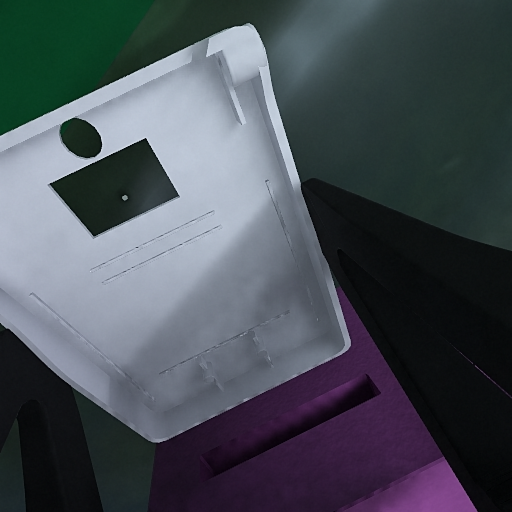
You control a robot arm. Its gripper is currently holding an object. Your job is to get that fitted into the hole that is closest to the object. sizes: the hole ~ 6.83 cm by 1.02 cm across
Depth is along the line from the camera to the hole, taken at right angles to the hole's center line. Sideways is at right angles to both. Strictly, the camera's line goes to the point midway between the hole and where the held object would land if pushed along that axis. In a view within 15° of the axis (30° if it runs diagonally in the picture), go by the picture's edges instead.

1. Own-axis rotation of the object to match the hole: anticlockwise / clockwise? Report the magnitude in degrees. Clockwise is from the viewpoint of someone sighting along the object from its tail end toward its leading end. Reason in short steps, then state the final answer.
Across its leading end, its midline runs from [157, 430] to [343, 339]
Matched to the hole, that would run from [157, 430] to [343, 339]
So it's rolled about 0°
So: 0°

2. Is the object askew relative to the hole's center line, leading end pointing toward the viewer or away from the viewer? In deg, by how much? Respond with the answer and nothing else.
13° away

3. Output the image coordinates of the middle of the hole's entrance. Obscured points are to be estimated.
[287, 425]

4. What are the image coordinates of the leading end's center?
[251, 384]

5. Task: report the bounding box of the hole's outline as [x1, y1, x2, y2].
[199, 372, 381, 483]

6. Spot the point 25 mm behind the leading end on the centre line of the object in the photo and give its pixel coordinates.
[218, 339]

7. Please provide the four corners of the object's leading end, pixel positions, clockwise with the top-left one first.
[157, 416], [336, 328], [351, 350], [158, 445]

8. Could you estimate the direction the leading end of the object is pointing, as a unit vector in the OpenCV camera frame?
[0.35, 0.73, 0.59]

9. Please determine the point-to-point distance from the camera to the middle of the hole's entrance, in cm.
12.6 cm

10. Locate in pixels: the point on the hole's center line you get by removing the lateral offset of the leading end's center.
[259, 378]

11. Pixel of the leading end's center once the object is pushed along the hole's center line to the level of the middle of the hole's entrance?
[279, 431]

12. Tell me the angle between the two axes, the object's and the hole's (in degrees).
13
